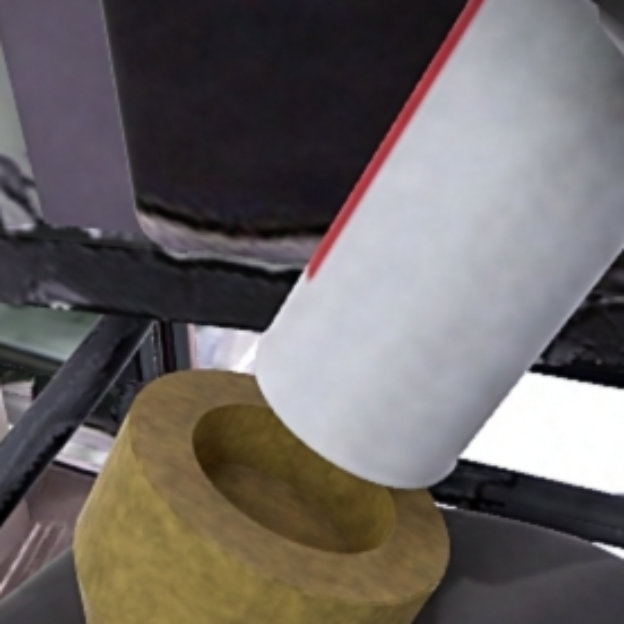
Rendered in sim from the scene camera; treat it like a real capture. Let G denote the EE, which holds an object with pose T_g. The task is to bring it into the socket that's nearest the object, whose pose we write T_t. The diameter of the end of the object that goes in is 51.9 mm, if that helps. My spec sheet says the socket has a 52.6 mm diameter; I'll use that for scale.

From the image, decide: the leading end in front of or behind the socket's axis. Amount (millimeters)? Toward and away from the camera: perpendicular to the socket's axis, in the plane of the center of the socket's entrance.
in front, 1.8 mm
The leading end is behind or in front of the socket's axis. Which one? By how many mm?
in front, 1.8 mm
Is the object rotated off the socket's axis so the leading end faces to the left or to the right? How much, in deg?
left, 4°
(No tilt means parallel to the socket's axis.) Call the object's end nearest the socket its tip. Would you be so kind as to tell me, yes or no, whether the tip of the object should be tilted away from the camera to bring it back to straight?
No
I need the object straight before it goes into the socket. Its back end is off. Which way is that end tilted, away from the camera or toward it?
Toward the camera.
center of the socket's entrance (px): (297, 474)
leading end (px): (356, 404)
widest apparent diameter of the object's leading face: 232 px
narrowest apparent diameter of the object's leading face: 114 px
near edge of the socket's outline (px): (264, 528)
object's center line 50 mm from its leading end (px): (479, 227)
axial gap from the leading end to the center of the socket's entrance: 24.3 mm
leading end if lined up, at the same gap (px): (343, 393)
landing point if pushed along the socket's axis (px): (308, 485)
